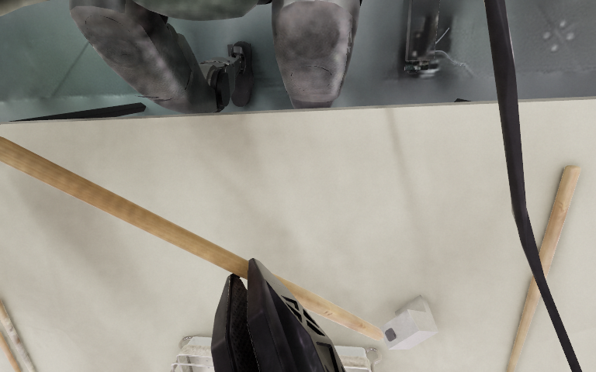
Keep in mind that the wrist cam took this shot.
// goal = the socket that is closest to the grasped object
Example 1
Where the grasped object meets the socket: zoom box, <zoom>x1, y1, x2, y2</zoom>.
<zoom>330, 272, 430, 372</zoom>
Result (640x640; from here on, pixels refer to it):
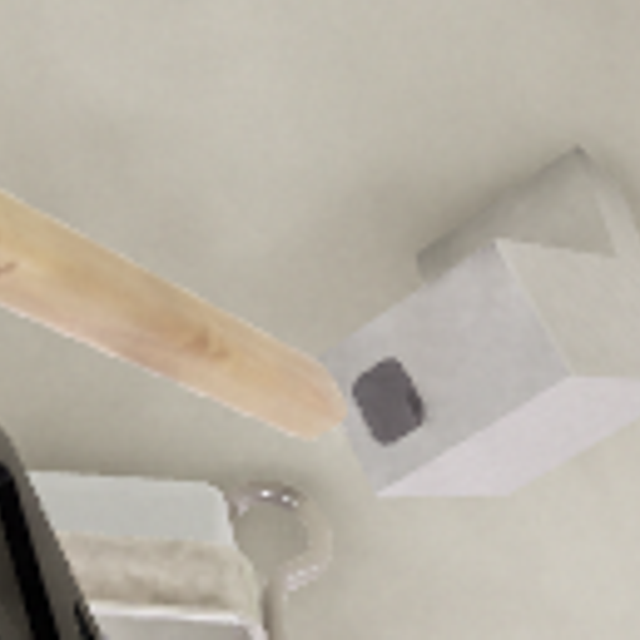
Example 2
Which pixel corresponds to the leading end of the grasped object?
x=316, y=403
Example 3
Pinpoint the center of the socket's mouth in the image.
x=387, y=401
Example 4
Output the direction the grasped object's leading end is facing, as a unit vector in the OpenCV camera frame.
[0.54, 0.52, 0.67]
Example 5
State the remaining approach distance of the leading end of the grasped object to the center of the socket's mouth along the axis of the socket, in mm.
18.2 mm
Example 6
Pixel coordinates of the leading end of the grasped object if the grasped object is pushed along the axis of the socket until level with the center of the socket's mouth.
x=393, y=406
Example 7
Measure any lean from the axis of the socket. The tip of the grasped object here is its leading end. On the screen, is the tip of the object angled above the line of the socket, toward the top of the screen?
No
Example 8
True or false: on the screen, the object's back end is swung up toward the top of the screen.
True
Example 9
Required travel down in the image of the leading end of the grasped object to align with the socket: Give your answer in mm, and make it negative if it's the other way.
-0.5
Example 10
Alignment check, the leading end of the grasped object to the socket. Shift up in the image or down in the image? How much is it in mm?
up, 0.5 mm
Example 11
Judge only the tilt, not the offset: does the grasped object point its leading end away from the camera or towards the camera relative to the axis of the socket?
away
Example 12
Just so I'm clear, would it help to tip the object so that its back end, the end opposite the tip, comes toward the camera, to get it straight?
No
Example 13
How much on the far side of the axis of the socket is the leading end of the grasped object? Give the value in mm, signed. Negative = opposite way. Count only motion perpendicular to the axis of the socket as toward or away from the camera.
-0.7
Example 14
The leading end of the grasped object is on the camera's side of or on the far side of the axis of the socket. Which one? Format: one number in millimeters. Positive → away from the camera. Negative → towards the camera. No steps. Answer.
-0.7
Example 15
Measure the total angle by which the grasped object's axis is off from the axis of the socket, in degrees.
14.4 degrees
